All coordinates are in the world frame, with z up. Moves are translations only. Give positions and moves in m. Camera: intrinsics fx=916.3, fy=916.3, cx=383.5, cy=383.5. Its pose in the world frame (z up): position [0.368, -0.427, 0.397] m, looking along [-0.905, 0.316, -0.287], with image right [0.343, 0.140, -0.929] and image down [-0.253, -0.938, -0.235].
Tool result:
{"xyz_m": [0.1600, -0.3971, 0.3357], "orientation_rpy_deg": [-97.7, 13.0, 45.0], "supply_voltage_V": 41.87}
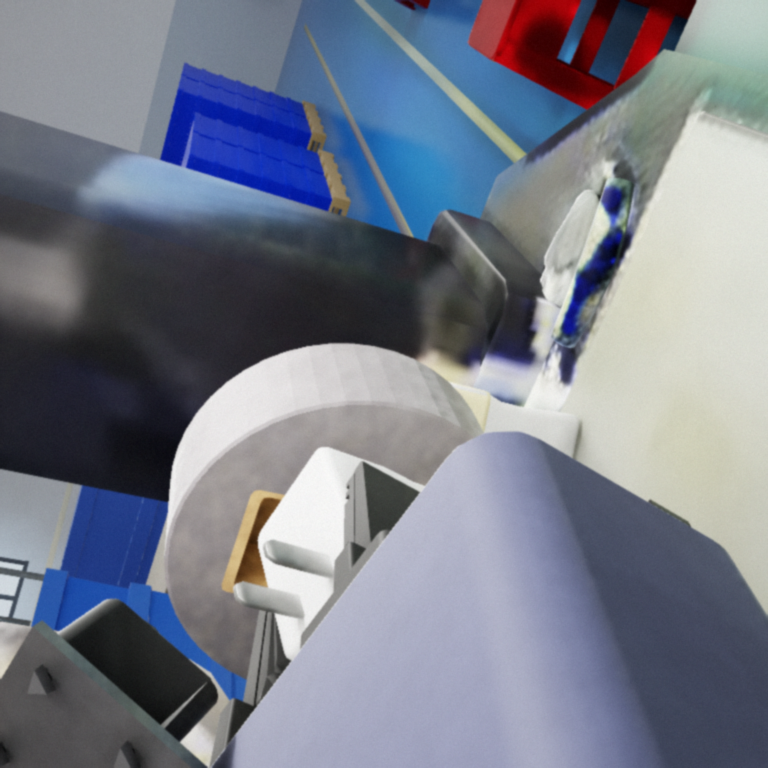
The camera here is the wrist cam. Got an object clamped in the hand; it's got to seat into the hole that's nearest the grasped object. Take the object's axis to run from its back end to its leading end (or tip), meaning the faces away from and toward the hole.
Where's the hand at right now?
[0.1600, -0.3971, 0.3357]
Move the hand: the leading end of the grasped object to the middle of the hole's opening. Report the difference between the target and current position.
[-0.0455, -0.0060, -0.0050]
